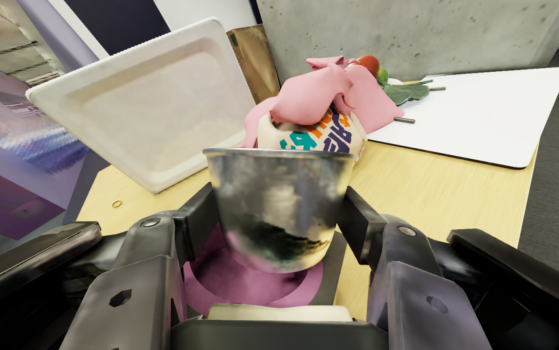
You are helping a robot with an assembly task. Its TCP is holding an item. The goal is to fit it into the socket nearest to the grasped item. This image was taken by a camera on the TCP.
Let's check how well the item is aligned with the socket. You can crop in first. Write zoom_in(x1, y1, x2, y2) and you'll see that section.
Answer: zoom_in(150, 30, 470, 350)
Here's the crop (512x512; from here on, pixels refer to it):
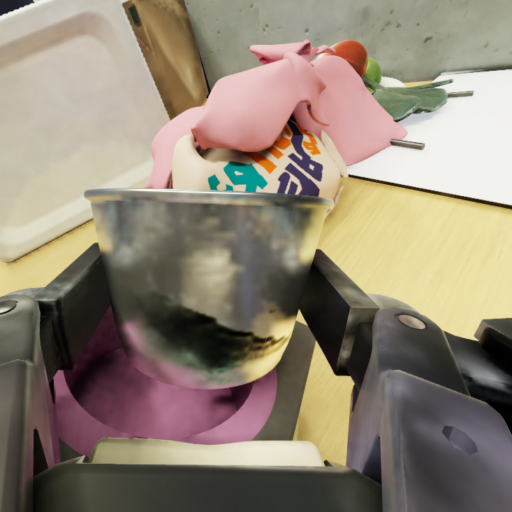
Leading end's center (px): (203, 339)
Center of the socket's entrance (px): (166, 342)
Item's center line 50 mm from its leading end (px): (208, 204)
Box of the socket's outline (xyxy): [63, 292, 255, 438]
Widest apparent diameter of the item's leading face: 158 px
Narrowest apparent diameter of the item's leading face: 84 px
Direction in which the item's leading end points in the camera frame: [-0.04, 0.99, 0.09]
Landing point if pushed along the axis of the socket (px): (199, 356)

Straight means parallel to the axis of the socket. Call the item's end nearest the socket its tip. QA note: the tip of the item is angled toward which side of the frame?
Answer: Right

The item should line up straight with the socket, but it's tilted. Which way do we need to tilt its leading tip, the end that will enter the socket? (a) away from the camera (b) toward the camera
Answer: a

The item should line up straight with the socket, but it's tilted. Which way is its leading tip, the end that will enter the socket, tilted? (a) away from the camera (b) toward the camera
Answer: b

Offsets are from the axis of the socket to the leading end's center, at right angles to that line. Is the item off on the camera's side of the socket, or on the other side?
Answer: the camera's side

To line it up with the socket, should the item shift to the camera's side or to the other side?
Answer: the other side
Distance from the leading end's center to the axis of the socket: 14.2 mm
